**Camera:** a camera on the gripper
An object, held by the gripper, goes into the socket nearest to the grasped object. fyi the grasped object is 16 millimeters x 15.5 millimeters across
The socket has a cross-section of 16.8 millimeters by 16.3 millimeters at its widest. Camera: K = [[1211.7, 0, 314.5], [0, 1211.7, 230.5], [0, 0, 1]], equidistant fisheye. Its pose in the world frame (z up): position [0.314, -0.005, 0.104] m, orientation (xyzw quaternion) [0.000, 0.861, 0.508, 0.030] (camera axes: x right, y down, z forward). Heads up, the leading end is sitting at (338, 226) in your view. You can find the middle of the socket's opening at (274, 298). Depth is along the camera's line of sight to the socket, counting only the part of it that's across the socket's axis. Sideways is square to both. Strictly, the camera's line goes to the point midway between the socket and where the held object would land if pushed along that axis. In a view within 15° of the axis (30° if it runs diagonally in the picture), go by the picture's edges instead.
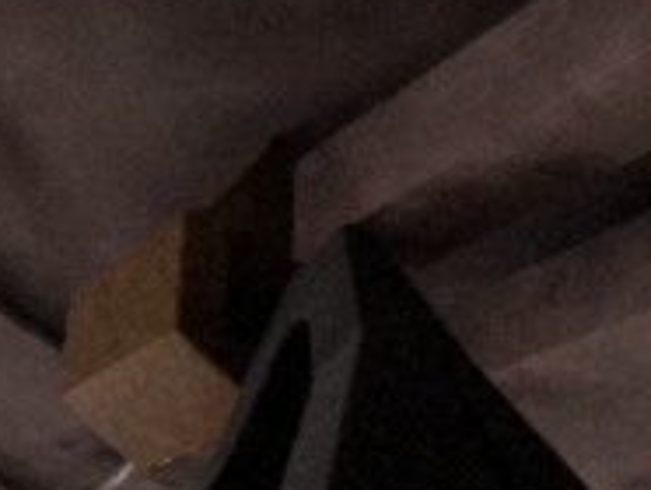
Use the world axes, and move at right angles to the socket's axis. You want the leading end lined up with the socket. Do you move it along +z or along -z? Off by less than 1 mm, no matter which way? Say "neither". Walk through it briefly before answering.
Move down in the image ≈ 4.2 mm, along [-0.53, 0.42, 0.74]
Move farther from the camera ≈ -5.8 mm, along [-0.58, 0.46, -0.67]
z: 4.2 × 0.74 + -5.8 × -0.67 = 7.0 mm
Answer: +z
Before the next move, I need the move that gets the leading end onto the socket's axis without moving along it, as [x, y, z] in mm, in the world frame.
[1.1, -0.9, 7.0]
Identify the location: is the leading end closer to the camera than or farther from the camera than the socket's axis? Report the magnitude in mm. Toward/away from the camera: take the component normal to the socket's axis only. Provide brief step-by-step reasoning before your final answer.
Leading end at (338, 226), socket at (274, 298)
Gap along the axis ≈ 13.0 mm
Pushed straight in, it lands at (285, 258)
Its miss has a component of 29.4 px farther from the camera
Scale that way ≈ 5.09 px/mm
Offset = 29.4 / 5.09 = 5.8 mm
Answer: farther, 5.8 mm
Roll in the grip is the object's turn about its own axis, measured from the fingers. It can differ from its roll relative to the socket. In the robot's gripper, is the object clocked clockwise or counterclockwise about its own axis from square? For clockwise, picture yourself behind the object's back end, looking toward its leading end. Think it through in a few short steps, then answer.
Across its leading end, its midline runs from (338, 276) to (339, 179)
Square in the fingers, that would run from (329, 272) to (347, 183)
So it's rolled about 11° counterclockwise
Answer: counterclockwise
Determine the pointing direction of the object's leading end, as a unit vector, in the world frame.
[0.62, 0.78, 0.00]
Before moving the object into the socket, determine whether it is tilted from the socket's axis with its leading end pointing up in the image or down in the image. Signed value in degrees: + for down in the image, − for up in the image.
0
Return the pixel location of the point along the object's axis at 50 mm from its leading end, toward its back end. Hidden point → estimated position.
(606, 67)
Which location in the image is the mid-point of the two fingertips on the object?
(331, 254)
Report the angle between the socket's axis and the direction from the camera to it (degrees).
41°
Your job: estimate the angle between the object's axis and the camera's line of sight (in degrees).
46°
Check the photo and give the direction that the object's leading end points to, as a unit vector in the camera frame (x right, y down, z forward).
[-0.60, 0.36, 0.71]
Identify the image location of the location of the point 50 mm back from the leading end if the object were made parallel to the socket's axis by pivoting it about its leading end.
(605, 68)
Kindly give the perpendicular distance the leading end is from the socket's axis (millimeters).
7.1 mm
